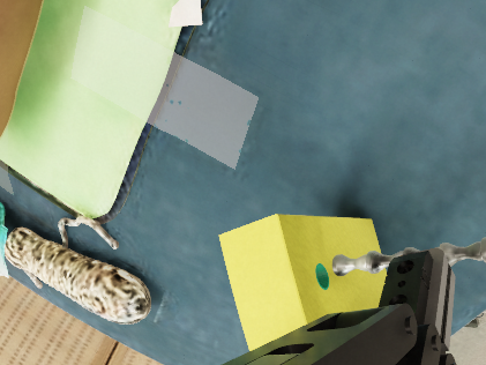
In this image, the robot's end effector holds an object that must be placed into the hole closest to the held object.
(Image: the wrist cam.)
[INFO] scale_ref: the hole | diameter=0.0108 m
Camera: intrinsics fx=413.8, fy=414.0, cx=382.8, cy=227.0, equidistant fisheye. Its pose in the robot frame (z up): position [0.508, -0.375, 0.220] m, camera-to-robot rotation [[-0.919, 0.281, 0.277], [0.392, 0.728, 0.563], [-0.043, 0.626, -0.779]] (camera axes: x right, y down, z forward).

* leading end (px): [337, 265]
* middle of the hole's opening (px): [322, 276]
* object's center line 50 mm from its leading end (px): [441, 254]
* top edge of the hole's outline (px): [319, 265]
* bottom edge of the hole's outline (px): [325, 288]
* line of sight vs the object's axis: 55°
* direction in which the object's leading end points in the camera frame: [-0.87, 0.13, 0.48]
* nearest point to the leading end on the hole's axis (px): [337, 272]
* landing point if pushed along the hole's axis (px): [323, 269]
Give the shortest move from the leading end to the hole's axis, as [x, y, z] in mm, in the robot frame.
[0.0, 0.4, 4.1]
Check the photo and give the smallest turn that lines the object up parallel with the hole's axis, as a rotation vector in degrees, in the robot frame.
[0, -15, -1]
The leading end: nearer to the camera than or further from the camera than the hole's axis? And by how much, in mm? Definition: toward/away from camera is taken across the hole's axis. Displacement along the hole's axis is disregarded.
further, 3 mm
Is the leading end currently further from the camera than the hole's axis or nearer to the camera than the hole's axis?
further
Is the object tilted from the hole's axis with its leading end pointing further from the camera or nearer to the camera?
further
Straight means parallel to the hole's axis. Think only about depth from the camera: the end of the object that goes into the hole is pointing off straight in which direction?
Away from the camera
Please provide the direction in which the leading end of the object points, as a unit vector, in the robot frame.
[0.97, 0.02, -0.25]
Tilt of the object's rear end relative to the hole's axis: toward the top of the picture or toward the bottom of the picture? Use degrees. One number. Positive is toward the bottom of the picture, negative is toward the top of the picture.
8
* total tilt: 15°
